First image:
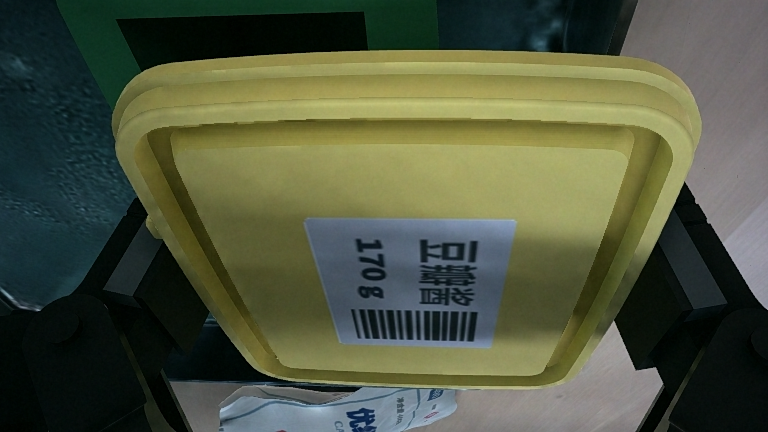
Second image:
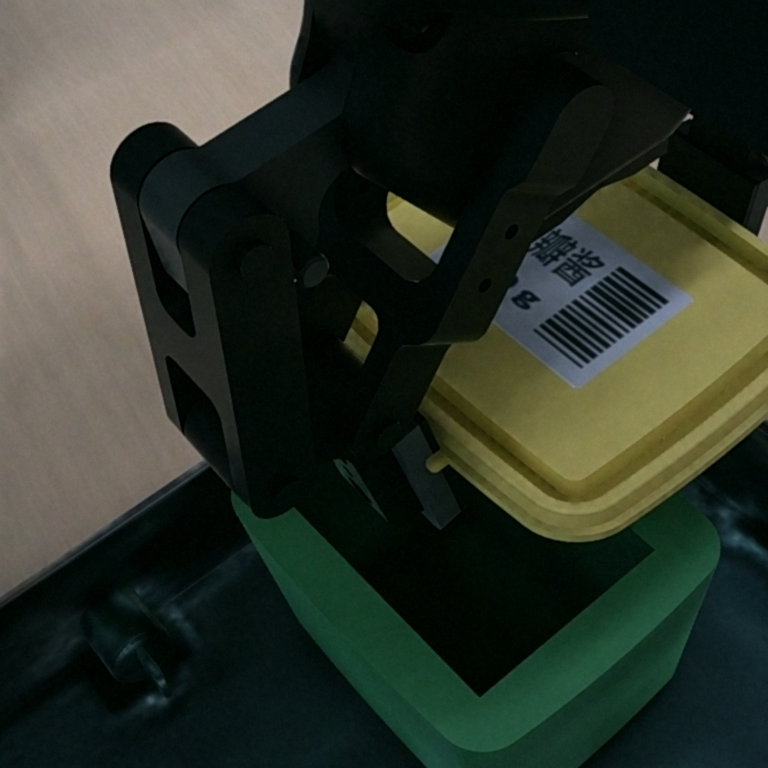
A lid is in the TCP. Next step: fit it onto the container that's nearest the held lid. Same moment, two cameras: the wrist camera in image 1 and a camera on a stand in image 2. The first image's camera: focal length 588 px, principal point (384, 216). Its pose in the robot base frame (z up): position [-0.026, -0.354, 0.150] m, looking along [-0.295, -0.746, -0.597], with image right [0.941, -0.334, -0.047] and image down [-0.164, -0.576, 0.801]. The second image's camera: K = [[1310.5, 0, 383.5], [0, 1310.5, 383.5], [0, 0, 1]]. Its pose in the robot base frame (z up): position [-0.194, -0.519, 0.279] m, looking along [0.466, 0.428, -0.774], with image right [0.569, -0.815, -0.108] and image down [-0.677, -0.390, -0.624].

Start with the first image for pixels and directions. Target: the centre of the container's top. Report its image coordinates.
(281, 137)

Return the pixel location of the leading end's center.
(396, 259)

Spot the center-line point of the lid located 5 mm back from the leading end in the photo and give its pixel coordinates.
(395, 285)

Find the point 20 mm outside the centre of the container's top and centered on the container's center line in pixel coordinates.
(266, 210)

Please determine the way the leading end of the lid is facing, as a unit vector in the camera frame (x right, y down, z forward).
[0.06, -0.81, 0.59]

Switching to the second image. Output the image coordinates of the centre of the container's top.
(466, 515)

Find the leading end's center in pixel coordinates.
(542, 312)

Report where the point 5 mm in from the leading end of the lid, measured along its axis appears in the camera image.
(542, 294)

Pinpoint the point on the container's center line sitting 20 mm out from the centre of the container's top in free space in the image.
(460, 456)

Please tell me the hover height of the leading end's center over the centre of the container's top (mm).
34.8

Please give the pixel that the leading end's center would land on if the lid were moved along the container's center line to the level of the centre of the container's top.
(544, 424)

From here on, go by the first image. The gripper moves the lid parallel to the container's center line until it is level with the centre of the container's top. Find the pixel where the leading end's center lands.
(402, 116)

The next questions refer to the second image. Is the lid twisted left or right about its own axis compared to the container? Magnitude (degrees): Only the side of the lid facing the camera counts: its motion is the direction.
1 degree right

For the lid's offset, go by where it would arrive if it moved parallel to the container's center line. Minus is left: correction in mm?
-16.8 mm

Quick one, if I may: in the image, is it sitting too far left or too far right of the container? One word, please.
right

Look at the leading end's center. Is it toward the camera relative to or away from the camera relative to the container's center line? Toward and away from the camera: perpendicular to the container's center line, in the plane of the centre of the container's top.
Away

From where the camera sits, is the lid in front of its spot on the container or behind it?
behind

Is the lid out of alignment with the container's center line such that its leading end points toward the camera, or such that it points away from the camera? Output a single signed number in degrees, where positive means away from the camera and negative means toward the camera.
1

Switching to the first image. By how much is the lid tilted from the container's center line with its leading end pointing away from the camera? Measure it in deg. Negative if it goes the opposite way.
-1

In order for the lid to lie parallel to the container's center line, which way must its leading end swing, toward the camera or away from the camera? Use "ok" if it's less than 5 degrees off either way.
ok
